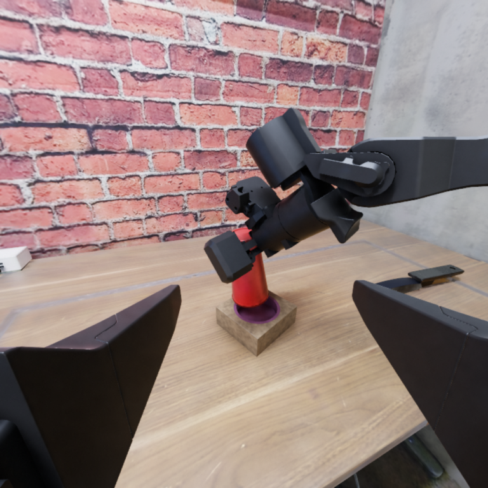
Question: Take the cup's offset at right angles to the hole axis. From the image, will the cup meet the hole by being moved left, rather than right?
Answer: No
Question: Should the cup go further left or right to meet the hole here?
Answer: right
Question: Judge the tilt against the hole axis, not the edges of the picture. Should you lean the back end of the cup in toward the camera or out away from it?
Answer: away
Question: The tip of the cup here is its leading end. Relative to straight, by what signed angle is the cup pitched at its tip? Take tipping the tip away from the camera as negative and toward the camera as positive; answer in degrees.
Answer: -5.8°
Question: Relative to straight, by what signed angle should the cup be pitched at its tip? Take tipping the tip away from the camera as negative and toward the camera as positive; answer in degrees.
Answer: +5.8°
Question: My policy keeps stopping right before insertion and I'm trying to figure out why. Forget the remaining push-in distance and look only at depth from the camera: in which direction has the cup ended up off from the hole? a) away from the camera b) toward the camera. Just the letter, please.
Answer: a
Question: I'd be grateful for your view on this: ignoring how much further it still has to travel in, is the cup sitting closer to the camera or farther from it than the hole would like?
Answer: farther
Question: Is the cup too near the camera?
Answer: No
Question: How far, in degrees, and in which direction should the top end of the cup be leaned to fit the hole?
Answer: 6.6° to the right
